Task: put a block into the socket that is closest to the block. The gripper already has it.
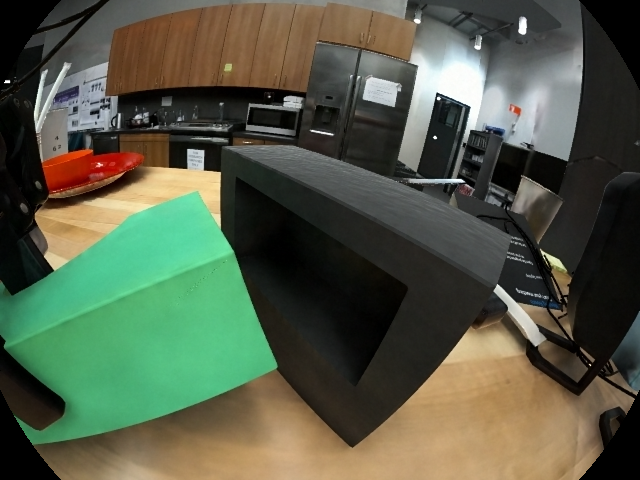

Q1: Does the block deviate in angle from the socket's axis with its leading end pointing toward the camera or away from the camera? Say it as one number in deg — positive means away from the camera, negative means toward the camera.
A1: -14.6
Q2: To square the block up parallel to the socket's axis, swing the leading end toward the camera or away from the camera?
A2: away
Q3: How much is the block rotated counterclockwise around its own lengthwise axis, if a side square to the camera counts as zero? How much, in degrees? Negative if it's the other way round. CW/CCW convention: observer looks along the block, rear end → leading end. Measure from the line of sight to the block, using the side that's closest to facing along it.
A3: -25.8
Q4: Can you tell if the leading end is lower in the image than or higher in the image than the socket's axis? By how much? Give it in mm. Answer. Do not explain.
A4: higher, 9.9 mm
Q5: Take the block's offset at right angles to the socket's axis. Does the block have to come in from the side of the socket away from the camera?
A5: Yes
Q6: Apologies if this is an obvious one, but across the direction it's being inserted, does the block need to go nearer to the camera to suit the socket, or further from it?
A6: nearer
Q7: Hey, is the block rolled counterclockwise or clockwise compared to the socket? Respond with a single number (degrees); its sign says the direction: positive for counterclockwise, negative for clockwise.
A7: 10.8
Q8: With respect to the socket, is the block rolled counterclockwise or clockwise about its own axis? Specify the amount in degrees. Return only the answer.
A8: counterclockwise, 10.8 degrees
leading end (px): [223, 256]
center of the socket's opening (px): [284, 269]
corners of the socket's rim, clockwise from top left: [235, 175], [409, 287], [355, 387], [234, 260]
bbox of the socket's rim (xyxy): [234, 175, 409, 387]
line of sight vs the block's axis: 87.0 degrees
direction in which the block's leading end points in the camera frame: [0.84, -0.34, 0.43]
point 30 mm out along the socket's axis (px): [197, 298]
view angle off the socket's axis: 60.1 degrees
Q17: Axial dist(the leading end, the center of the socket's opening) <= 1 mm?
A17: no
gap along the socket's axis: 15.0 mm
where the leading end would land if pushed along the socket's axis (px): [260, 246]
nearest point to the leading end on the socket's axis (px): [243, 283]
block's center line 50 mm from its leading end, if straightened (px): [85, 295]
